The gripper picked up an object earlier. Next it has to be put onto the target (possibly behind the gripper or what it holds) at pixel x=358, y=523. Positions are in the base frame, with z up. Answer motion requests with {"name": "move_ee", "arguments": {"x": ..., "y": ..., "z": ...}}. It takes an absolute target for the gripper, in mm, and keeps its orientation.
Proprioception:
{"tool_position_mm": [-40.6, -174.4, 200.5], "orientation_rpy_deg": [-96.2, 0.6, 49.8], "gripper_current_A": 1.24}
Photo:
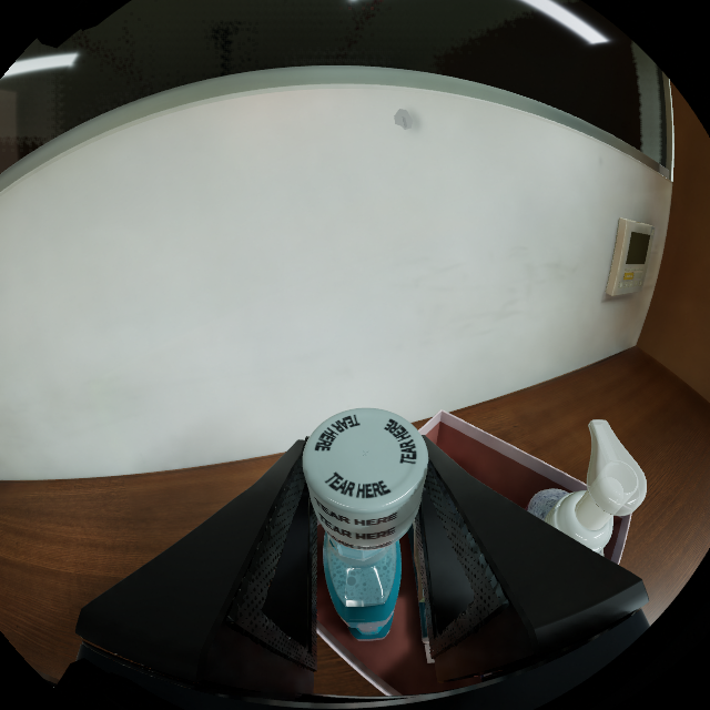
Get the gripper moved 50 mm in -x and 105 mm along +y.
{"name": "move_ee", "arguments": {"x": -90.6, "y": -69.4, "z": 200.5}}
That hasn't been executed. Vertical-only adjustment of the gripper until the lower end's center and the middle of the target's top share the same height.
{"name": "move_ee", "arguments": {"x": -40.6, "y": -174.4, "z": 172.0}}
